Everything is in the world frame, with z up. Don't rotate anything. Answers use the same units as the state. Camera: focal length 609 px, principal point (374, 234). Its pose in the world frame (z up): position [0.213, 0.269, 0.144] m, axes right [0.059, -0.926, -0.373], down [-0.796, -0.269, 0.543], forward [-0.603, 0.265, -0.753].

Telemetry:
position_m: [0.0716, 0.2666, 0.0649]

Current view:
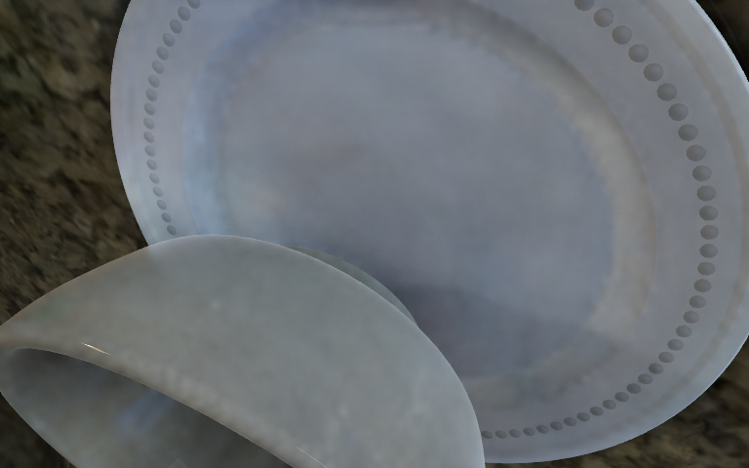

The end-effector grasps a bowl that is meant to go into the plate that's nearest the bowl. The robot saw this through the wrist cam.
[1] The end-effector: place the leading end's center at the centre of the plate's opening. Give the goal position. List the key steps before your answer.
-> Now at [0.0716, 0.2666, 0.0649]
Move by [0.0285, -0.0158, -0.0110]
x: 0.0716 + 0.0285 = 0.1001
y: 0.2666 - 0.0158 = 0.2508
z: 0.0649 - 0.0110 = 0.0539
Final answer: [0.1001, 0.2508, 0.0539]

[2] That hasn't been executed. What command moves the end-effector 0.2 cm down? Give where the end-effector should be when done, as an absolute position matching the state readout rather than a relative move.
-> [0.0716, 0.2666, 0.0629]
